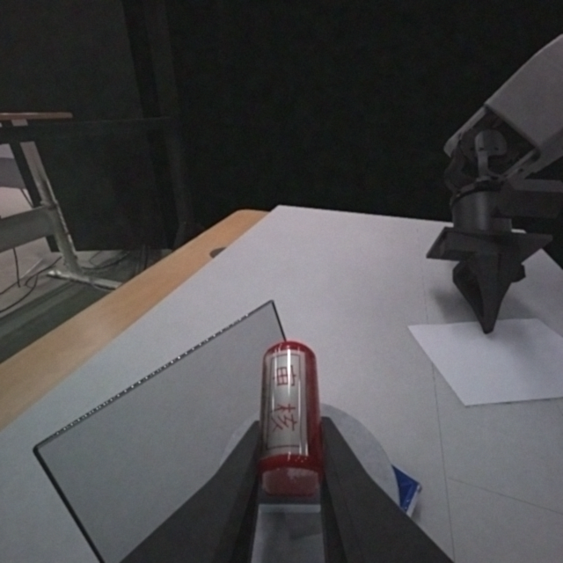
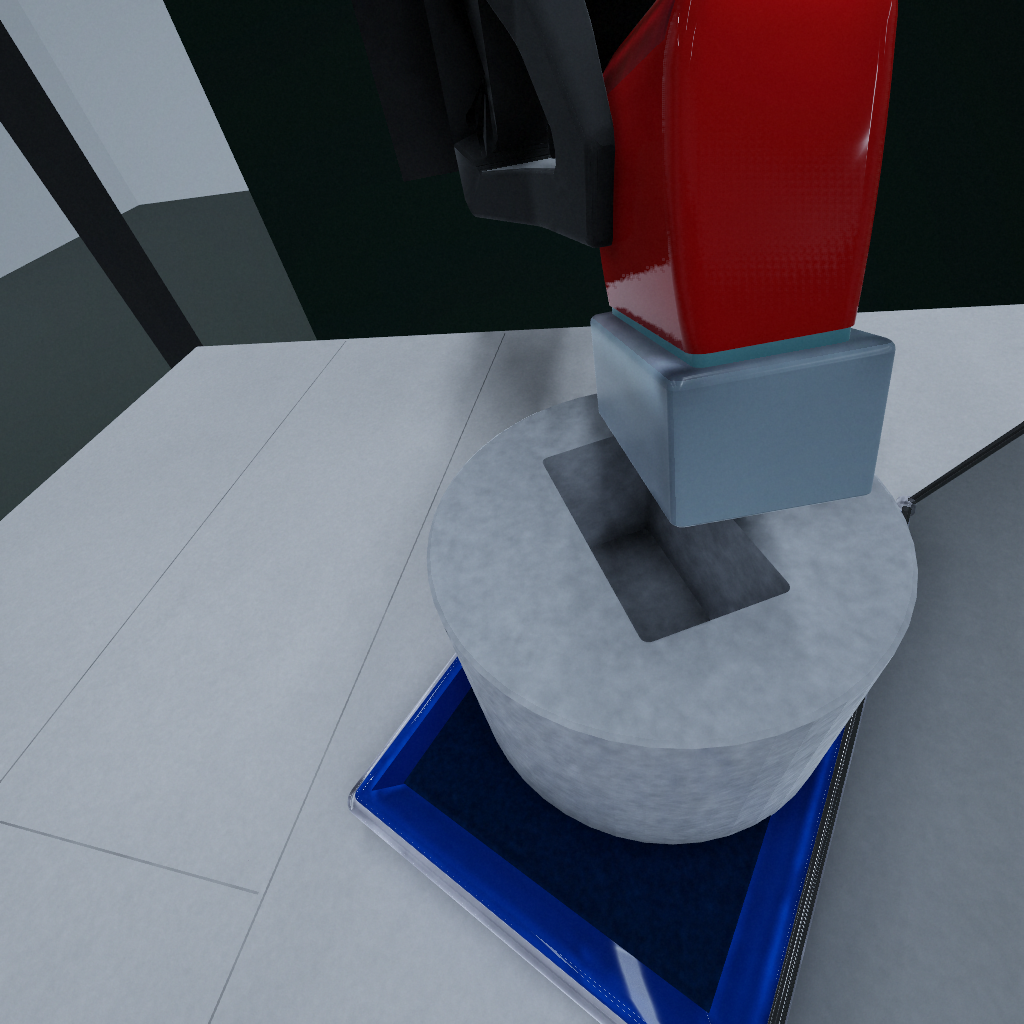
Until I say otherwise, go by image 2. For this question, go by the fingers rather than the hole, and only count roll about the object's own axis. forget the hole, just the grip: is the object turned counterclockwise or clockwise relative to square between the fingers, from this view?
counterclockwise
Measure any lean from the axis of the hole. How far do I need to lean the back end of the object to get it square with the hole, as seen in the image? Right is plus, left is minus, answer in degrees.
5°
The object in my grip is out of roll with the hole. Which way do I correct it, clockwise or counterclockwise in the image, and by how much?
Counterclockwise, by 11°.
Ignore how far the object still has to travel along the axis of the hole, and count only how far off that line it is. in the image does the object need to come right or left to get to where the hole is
left
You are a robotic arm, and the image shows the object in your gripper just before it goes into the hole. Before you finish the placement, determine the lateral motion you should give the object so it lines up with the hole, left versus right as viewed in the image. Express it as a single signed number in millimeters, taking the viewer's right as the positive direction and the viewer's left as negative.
-7.8 mm
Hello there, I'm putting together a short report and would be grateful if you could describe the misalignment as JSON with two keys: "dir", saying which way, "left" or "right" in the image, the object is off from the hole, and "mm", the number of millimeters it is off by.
{"dir": "right", "mm": 7.8}
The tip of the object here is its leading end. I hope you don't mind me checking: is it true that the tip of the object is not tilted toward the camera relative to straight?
No
